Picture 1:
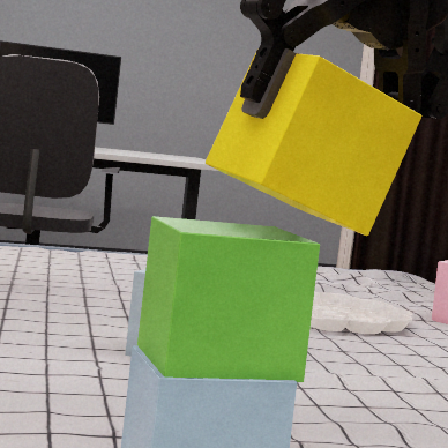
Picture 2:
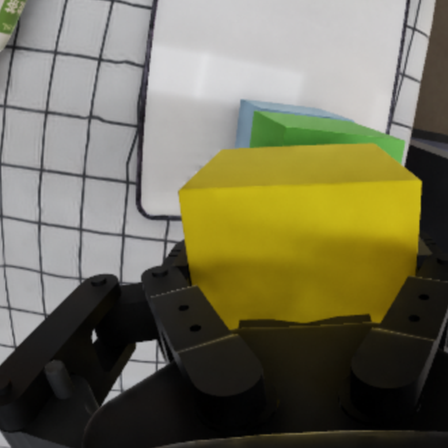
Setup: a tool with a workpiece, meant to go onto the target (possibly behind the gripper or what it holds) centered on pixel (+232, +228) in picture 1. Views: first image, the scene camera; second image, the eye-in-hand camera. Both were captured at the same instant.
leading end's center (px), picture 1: (283, 199)
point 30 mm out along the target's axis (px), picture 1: (239, 171)
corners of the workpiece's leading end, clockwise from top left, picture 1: (203, 163), (260, 184), (368, 236), (303, 211)
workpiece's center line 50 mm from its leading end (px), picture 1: (322, 114)
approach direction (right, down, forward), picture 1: [-0.11, 0.99, 0.03]
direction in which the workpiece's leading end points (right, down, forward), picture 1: [-0.41, 0.91, -0.08]
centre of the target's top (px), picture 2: (340, 197)
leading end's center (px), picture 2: (300, 219)
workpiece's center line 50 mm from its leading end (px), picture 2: (303, 266)
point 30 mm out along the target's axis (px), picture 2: (366, 218)
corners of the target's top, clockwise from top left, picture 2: (285, 126), (407, 139), (382, 254), (268, 259)
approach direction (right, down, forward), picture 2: [-0.36, -0.30, 0.88]
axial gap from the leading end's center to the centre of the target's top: 1.73 cm
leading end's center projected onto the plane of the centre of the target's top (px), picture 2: (289, 206)
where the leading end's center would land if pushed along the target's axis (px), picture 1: (280, 231)

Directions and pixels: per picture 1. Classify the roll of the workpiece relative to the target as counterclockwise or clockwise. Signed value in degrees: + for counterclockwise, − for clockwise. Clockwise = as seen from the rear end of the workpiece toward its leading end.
10.1

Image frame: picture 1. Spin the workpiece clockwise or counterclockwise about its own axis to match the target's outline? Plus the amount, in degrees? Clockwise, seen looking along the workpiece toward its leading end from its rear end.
clockwise, 10.1°

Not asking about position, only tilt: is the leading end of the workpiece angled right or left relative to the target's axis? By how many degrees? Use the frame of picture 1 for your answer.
left, 18.1°

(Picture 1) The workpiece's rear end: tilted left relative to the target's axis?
no

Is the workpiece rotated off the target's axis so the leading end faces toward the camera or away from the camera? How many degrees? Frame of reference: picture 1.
toward, 5.5°

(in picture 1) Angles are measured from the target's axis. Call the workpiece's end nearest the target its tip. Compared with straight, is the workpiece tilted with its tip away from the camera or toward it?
It's tilted with its tip toward the camera.

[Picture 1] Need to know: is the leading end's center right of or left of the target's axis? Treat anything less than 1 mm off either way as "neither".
right

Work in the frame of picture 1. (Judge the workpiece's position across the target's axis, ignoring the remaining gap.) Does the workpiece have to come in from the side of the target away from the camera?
Yes

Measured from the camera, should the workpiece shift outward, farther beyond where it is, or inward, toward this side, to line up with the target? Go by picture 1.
Inward

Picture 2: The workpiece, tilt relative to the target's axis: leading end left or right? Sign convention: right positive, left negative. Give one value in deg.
18.6

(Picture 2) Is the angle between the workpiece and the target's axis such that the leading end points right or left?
right
